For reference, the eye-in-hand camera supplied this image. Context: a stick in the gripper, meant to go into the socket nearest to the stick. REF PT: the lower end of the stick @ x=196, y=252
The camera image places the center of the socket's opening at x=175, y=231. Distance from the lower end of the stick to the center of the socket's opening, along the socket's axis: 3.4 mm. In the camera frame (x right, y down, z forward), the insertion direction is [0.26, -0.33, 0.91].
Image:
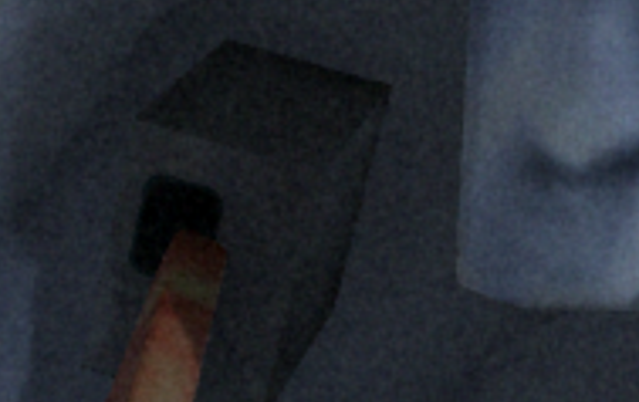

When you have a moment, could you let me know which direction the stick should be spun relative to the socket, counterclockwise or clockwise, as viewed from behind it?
Counterclockwise

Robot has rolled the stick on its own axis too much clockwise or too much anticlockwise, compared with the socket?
clockwise

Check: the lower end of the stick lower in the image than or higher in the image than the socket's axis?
lower

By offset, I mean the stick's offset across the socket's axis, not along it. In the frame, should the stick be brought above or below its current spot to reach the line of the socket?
Above

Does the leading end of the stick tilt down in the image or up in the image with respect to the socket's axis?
up

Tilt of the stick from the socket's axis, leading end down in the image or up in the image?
up

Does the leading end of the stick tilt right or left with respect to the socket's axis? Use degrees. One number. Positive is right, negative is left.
-8

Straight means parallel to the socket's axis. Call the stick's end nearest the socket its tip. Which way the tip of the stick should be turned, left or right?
It should be turned to the right.
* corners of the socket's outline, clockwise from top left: x=151, y=176, x=221, y=196, x=200, y=286, x=131, y=265
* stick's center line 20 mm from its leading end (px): x=176, y=314
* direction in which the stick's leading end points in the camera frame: [0.13, -0.40, 0.91]
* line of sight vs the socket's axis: 22°
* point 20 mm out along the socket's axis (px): x=131, y=279
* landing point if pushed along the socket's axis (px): x=203, y=244
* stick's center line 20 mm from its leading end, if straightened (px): x=153, y=302
